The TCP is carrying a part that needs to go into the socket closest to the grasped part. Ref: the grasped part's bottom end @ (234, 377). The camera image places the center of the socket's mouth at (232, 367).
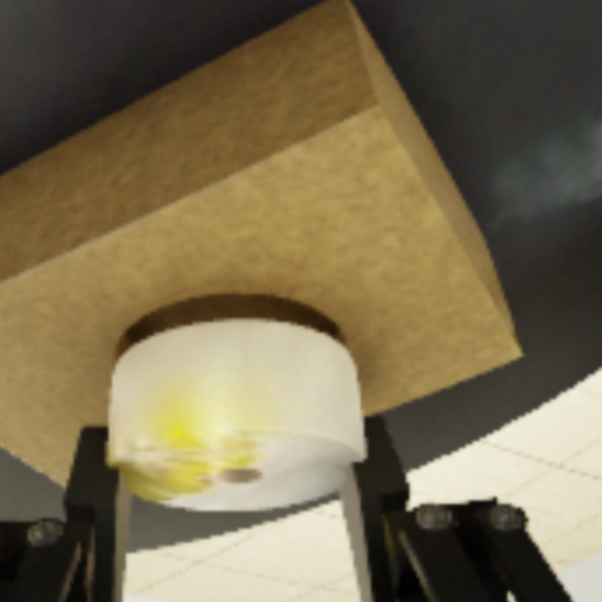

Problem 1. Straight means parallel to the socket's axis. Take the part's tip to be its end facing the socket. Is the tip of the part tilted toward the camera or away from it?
toward

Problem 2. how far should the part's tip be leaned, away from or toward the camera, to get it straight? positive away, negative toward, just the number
+8°

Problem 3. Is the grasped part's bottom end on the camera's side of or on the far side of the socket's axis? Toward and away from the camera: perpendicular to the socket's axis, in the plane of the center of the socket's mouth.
Camera's side

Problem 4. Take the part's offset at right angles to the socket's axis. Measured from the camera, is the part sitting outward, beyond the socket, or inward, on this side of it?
Inward
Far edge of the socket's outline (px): (233, 426)
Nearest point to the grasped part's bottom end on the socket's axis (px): (232, 388)
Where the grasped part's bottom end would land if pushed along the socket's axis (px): (233, 356)
